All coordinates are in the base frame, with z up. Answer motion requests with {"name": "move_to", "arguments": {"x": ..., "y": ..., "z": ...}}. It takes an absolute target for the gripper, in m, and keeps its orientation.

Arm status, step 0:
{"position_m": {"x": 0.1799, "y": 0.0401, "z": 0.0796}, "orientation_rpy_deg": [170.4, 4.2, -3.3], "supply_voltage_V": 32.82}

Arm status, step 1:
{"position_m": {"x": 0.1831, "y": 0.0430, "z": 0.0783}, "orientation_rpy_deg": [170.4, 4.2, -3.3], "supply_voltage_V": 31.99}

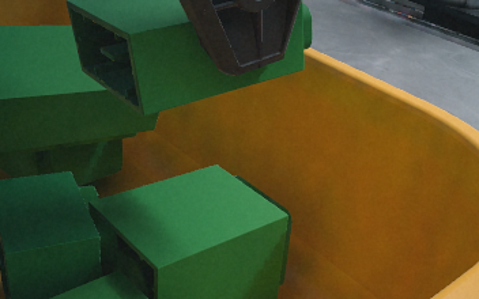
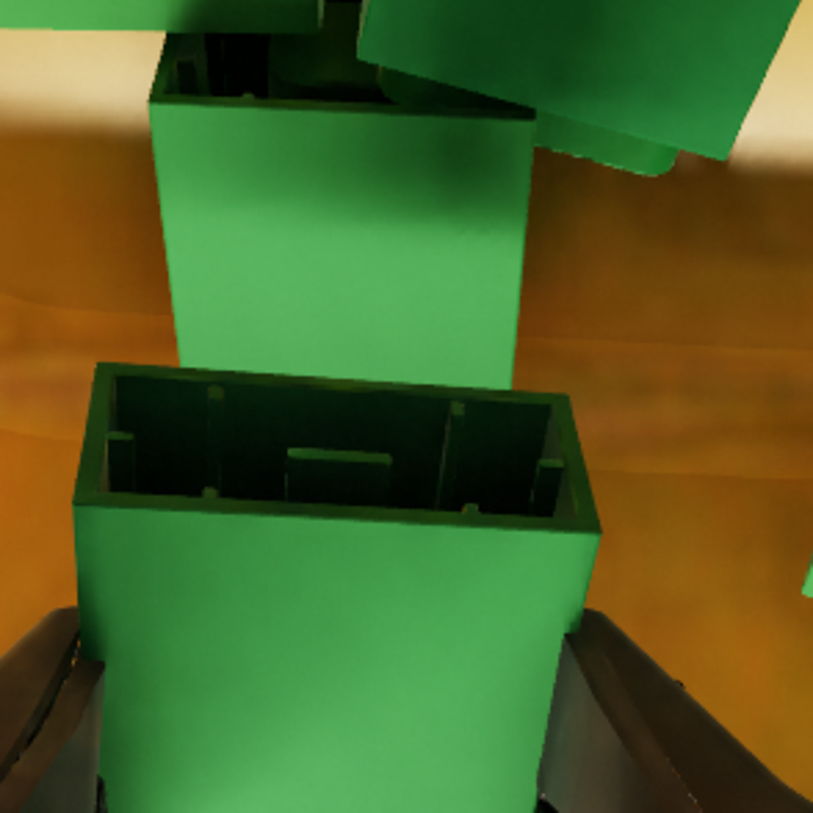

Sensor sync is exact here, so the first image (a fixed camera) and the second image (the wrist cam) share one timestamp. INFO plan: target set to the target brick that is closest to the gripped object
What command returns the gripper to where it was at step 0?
{"name": "move_to", "arguments": {"x": 0.1799, "y": 0.0401, "z": 0.0796}}
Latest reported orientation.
[170.4, 4.2, -3.3]
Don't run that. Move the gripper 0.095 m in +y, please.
{"name": "move_to", "arguments": {"x": 0.1831, "y": 0.1380, "z": 0.0783}}
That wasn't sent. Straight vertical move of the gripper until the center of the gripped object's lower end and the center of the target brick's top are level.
{"name": "move_to", "arguments": {"x": 0.1831, "y": 0.0430, "z": 0.0414}}
